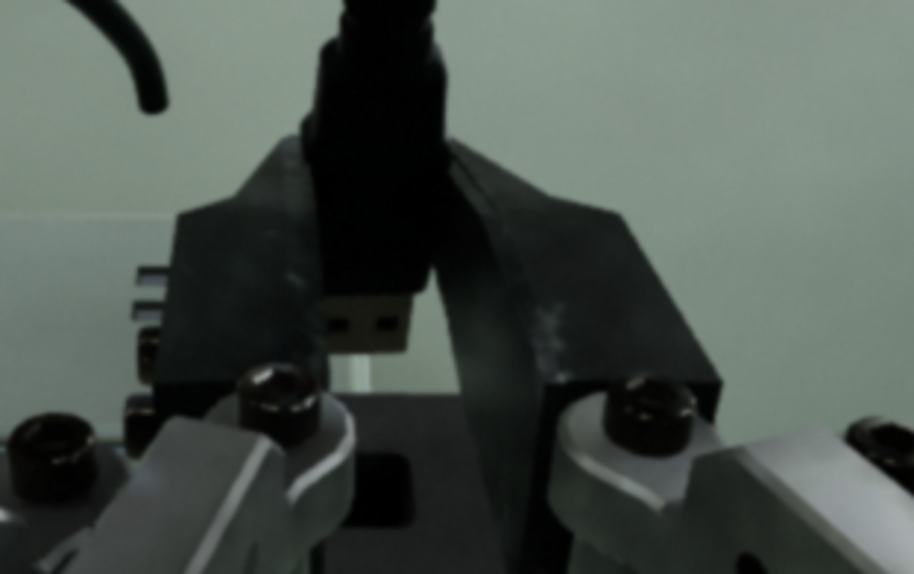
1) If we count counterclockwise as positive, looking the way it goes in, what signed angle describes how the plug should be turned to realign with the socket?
-3°

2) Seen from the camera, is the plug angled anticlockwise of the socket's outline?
Yes

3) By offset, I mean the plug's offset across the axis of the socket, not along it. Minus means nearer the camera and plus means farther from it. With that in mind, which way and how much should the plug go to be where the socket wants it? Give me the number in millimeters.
-10.0 mm

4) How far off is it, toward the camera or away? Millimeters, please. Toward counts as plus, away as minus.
-10.0 mm

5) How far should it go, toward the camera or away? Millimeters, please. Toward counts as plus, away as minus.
+10.0 mm
